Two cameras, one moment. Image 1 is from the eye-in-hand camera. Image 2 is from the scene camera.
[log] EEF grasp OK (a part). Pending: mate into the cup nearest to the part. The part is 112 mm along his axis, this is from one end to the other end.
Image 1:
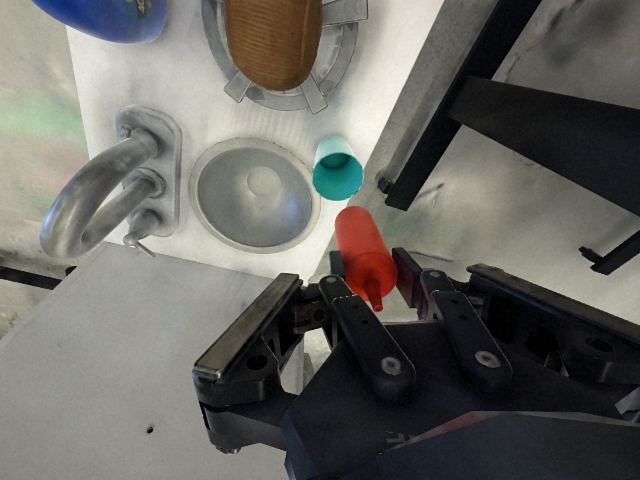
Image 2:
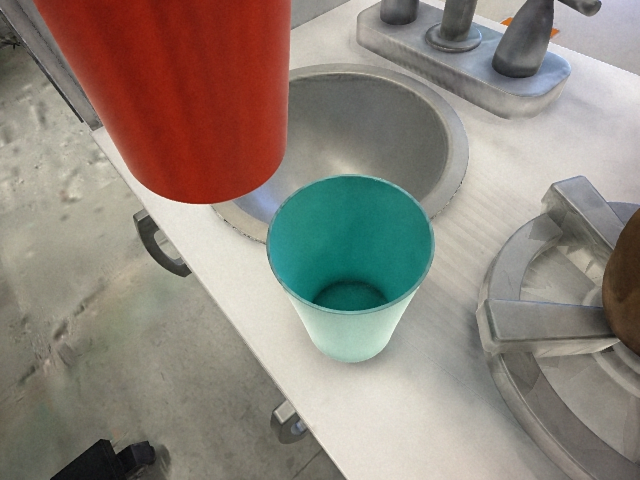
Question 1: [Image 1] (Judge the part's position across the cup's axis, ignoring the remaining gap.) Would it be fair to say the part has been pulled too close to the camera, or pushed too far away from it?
pushed
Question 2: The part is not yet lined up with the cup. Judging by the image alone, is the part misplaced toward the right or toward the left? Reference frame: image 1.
Toward the right
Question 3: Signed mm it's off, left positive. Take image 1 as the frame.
-6.3 mm
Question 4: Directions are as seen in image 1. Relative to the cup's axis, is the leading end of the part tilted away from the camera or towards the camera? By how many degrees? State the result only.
away, 11°
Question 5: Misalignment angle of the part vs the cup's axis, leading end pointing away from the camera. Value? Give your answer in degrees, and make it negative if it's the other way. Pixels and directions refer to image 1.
+11
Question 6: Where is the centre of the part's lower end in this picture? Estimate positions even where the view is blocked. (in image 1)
(353, 223)
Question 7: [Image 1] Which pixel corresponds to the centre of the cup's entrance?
(337, 178)
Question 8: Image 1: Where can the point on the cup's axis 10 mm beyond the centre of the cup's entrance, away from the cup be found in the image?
(338, 182)
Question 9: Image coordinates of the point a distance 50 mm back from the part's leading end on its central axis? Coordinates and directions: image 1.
(361, 250)
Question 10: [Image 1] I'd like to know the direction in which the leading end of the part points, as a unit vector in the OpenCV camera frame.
[0.00, -0.45, 0.89]
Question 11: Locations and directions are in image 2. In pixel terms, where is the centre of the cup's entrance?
(348, 235)
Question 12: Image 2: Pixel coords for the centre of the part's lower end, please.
(208, 143)
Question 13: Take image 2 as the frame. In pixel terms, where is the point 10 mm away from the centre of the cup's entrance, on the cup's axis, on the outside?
(348, 214)
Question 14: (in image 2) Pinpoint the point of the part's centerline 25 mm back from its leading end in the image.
(182, 31)
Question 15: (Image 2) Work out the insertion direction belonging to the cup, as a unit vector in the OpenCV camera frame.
[0.07, 0.55, 0.83]
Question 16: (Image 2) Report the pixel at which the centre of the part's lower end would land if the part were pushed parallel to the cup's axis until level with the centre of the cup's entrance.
(246, 231)
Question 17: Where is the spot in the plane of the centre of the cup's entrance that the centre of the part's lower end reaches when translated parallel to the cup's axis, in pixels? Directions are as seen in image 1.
(349, 204)
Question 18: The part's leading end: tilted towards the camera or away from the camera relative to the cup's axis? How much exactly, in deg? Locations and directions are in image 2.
away, 7°
